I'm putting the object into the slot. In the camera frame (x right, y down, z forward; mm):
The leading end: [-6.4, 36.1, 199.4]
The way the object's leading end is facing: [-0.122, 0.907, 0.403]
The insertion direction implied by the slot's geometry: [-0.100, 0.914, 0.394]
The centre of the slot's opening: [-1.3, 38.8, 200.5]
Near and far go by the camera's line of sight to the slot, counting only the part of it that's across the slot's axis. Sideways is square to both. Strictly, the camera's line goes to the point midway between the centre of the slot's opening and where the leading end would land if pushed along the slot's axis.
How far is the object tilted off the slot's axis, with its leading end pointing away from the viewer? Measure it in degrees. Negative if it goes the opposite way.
0.6

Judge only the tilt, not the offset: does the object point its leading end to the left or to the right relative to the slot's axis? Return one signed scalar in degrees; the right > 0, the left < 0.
-1.3

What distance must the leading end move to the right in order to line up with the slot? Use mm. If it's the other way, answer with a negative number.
5.4
